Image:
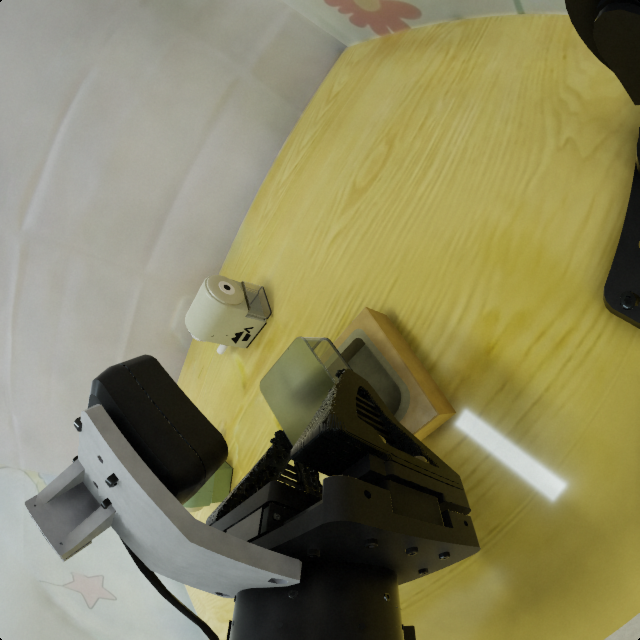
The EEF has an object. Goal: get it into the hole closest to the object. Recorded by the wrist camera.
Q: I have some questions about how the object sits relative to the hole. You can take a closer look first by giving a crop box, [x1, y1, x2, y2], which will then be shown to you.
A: [280, 290, 510, 520]
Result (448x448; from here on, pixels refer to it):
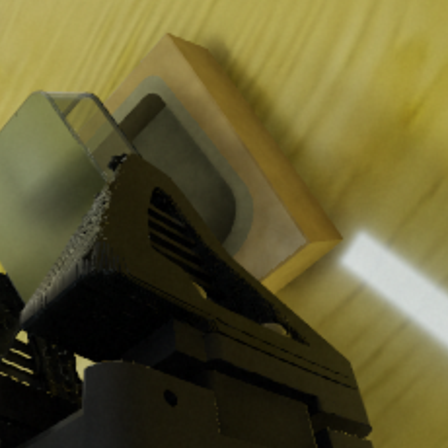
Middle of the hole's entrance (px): (147, 198)
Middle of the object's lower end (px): (93, 208)
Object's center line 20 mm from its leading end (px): (52, 217)
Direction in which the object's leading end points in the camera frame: [0.61, 0.06, 0.79]
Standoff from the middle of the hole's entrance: 25.4 mm
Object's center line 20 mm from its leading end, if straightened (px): (44, 204)
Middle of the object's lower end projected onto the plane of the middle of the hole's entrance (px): (146, 210)
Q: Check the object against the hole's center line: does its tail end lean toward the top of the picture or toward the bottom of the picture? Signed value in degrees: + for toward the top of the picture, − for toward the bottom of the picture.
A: -10.0
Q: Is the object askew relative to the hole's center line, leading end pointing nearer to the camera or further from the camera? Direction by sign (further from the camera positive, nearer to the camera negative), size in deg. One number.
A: +9.0
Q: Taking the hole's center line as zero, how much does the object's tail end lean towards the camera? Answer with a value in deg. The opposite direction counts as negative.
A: +9.0
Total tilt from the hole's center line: 13.4°
